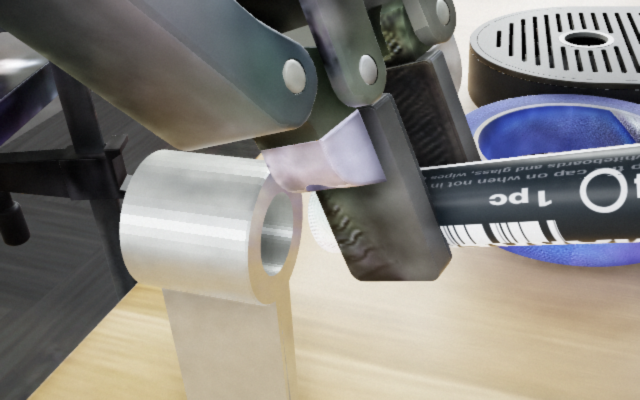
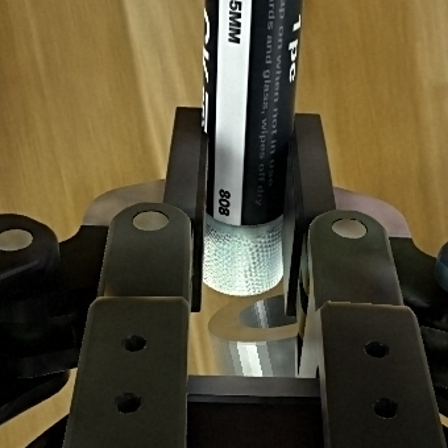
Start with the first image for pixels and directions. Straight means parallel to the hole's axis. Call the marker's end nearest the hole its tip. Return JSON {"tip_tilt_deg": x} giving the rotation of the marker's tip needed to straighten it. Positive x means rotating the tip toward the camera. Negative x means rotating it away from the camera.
{"tip_tilt_deg": 24}

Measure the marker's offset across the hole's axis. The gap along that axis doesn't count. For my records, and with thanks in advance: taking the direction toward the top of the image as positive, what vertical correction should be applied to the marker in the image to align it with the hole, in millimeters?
-6.3 mm

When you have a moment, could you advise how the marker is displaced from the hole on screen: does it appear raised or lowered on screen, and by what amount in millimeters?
Raised, 6.3 mm

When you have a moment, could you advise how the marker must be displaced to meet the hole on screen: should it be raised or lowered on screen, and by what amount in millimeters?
Lowered, 6.3 mm

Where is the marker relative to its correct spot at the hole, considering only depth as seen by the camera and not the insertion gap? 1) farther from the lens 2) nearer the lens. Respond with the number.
1

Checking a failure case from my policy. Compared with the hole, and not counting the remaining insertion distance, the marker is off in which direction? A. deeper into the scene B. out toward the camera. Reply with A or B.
A

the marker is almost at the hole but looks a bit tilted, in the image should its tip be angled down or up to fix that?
its tip should be angled up.

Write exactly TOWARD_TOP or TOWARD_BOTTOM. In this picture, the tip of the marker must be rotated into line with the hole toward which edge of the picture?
TOWARD_TOP
